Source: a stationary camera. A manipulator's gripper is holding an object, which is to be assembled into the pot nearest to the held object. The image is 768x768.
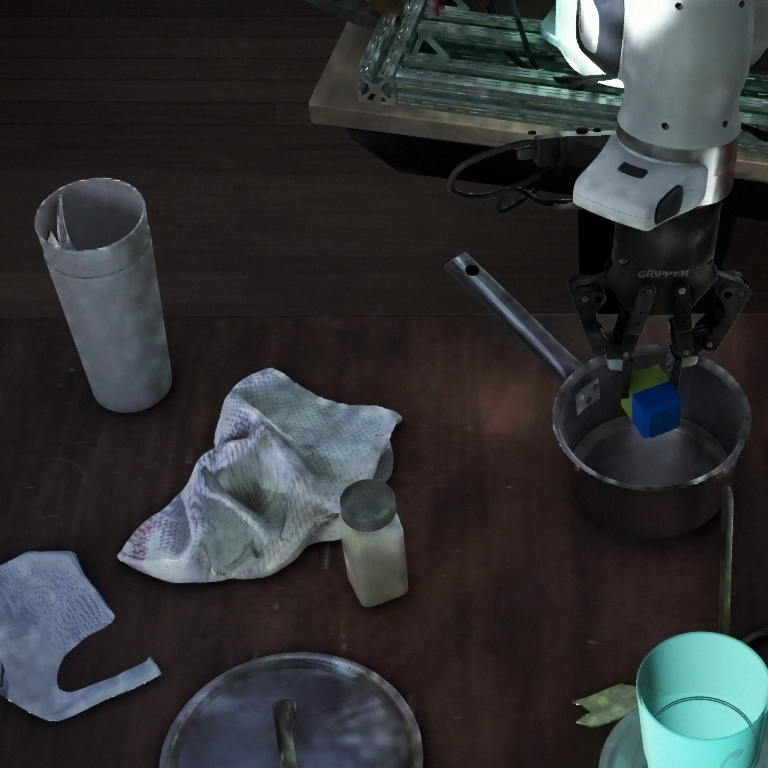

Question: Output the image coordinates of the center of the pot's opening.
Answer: (651, 415)
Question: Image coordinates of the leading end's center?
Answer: (651, 415)
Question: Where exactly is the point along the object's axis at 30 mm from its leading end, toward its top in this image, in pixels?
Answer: (651, 389)
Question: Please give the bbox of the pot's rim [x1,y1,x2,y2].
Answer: [557, 348, 745, 486]
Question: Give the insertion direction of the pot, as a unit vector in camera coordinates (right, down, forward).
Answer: [0.08, 0.69, 0.72]
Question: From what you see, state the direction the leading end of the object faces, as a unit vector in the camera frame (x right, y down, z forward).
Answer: [0.09, 0.67, 0.73]
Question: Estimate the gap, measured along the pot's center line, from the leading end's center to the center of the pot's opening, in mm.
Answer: 8.8 mm
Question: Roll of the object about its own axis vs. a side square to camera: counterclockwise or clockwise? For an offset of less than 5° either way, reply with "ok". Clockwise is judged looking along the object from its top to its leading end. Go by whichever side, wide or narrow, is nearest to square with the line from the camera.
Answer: Counterclockwise
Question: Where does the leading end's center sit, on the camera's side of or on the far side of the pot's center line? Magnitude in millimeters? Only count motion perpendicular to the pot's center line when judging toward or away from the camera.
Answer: Camera's side, 8.2 mm
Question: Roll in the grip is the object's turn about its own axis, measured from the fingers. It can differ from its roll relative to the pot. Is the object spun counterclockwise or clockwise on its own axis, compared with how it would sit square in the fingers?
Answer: Counterclockwise
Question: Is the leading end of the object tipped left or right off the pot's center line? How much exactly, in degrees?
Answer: 0°
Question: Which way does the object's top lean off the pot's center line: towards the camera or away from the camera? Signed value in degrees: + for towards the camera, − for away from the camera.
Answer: 1
